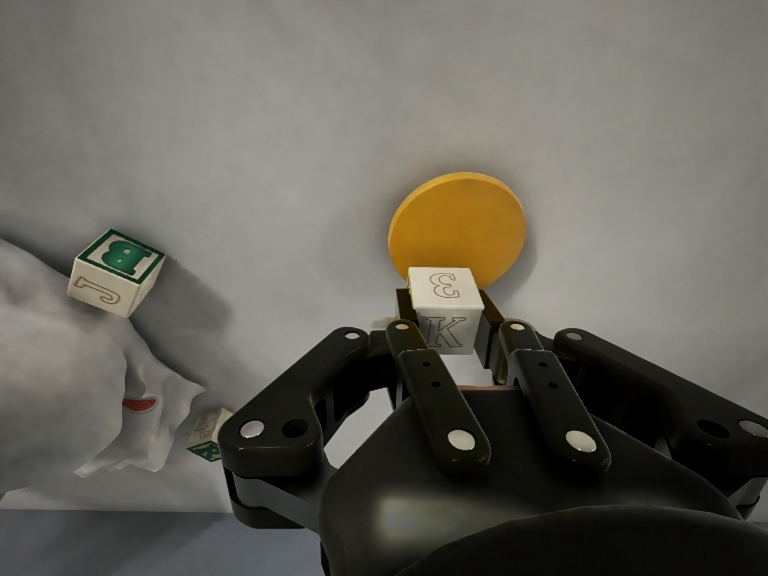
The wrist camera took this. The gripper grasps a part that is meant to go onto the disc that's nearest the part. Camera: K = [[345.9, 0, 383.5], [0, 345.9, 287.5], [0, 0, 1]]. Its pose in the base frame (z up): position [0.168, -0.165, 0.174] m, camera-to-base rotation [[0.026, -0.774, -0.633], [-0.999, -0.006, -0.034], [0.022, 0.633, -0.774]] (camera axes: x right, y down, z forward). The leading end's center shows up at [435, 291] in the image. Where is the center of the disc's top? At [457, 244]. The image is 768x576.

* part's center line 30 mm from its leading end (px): [444, 332]
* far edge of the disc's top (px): [469, 293]
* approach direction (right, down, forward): [-0.02, -0.63, 0.77]
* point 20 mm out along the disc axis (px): [464, 266]
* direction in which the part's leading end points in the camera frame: [-0.02, -0.60, 0.80]
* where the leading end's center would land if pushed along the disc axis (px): [431, 269]
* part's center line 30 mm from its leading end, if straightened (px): [444, 334]
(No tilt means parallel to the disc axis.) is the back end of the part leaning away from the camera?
no
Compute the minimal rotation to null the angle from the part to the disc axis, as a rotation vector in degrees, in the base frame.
[0, -2, 0]
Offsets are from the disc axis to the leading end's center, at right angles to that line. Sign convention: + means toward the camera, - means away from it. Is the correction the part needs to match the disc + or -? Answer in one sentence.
The correction is +.
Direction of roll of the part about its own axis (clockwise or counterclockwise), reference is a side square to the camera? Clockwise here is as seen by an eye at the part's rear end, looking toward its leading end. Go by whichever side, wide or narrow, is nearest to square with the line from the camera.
clockwise
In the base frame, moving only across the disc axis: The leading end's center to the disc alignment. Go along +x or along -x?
+x
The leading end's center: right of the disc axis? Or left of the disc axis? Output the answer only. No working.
left
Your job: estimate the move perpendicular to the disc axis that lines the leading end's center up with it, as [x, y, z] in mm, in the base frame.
[16.6, -11.9, 0.0]
